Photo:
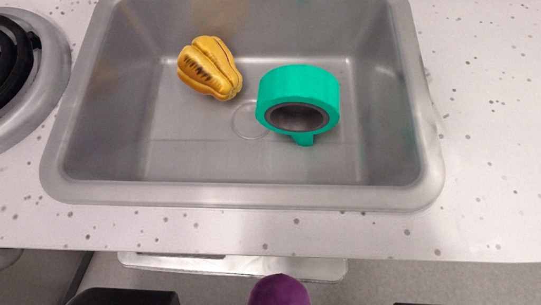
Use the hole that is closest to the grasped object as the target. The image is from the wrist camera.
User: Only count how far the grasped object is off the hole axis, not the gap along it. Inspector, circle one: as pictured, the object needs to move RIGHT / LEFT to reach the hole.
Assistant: Right
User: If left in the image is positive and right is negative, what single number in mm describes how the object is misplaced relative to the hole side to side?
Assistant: +2 mm
